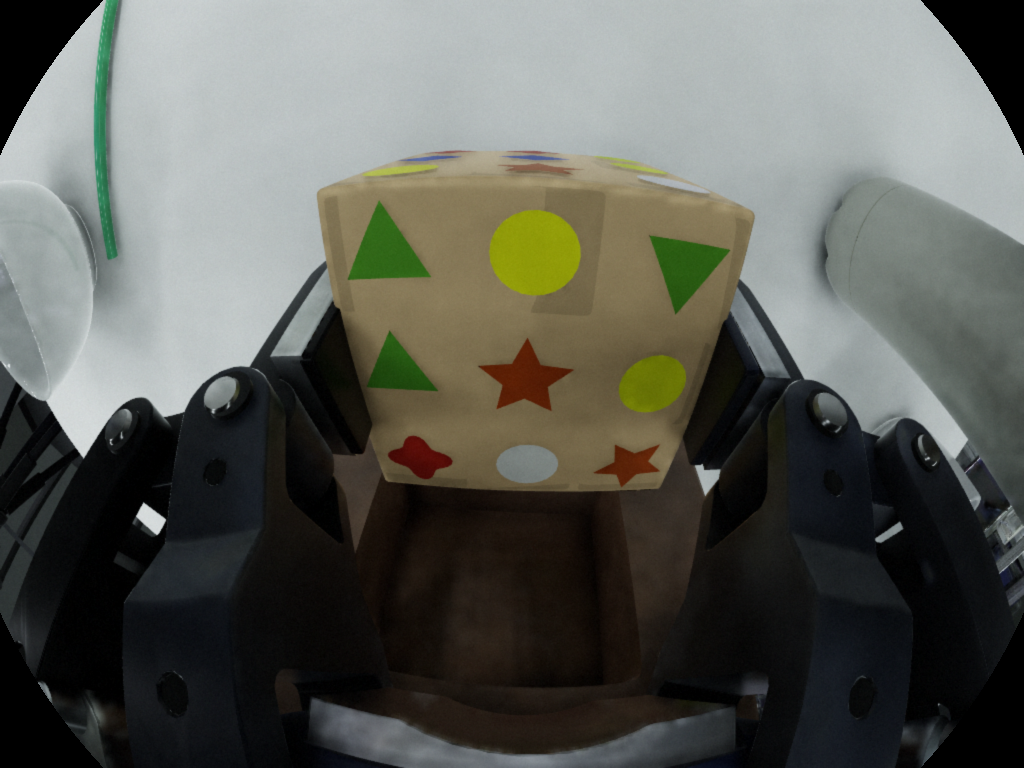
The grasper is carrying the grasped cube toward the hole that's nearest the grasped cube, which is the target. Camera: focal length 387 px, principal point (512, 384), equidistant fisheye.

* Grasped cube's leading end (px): (523, 404)
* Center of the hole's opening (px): (492, 550)
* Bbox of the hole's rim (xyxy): [327, 441, 643, 681]
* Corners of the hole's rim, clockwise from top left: (390, 441), (611, 453), (643, 681), (327, 659)
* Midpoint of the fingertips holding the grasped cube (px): (528, 266)
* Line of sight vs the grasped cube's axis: 49.4°
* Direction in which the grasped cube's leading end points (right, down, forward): [-0.03, 0.79, 0.61]
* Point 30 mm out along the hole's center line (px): (493, 462)
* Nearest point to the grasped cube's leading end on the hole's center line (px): (492, 512)
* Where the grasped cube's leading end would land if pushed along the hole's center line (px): (519, 448)
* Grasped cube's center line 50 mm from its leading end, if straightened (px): (539, 184)
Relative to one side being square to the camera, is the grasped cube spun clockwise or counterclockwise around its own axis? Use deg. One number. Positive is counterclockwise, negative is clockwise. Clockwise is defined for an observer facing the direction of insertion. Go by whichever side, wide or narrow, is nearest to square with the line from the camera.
2.4
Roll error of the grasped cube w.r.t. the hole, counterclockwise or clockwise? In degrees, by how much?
Counterclockwise, 0.9°
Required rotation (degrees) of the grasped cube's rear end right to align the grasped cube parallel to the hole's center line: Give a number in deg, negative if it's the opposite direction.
0.8
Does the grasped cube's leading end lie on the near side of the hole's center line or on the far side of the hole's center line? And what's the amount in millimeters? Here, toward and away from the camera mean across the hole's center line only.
Far side, 30.2 mm
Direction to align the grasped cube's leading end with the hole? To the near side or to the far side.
Near side
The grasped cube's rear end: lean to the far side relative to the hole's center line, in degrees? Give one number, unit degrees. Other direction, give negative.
1.0
